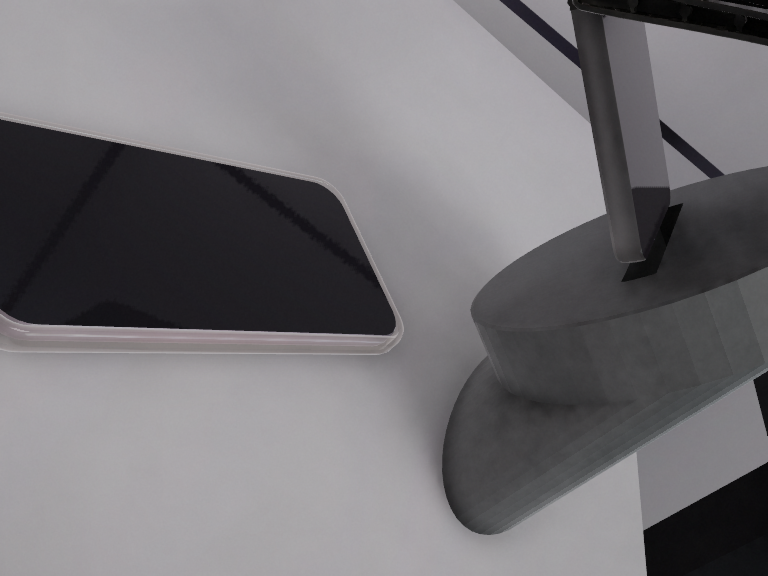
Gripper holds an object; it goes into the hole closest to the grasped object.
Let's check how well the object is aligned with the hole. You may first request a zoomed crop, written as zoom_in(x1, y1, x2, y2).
zoom_in(348, 0, 768, 420)
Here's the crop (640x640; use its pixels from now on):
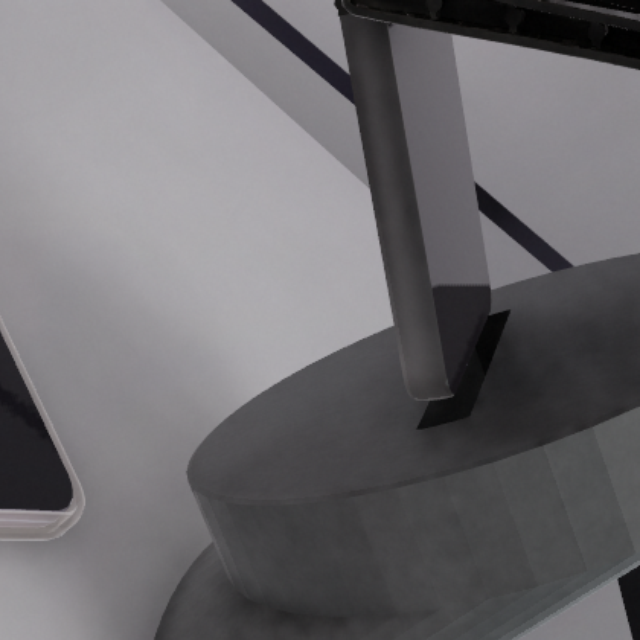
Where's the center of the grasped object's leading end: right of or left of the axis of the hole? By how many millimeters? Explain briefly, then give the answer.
Leading end at (455, 354), hole at (468, 363)
Gap along the axis ≈ 3.0 mm
Pushed straight in, it lands at (459, 366)
Its miss has a component of 8.8 px left
Scale that way ≈ 4.68 px/mm
Offset = 8.8 / 4.68 = 1.9 mm
Answer: left, 1.9 mm
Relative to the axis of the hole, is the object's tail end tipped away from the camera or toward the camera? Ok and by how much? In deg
toward, 2°
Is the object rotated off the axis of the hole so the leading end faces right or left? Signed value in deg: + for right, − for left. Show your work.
Leading end at (455, 354)
50 mm back along its center line: (418, 131)
If it were straight, that would be at (378, 143)
The difference has a component of 41.6 px right
At about 4.9 px/mm, that's 41.6 / 4.9 = 8.5 mm
Its tail end leans asin(8.5 / 50) = 10° that way, so its leading end points left
Answer: -10
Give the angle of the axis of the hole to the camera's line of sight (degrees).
75°
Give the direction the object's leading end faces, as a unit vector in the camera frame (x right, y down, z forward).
[0.24, 0.93, 0.28]
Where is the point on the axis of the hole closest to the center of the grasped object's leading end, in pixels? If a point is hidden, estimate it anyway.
(463, 351)
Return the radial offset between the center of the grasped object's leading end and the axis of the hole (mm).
1.9 mm
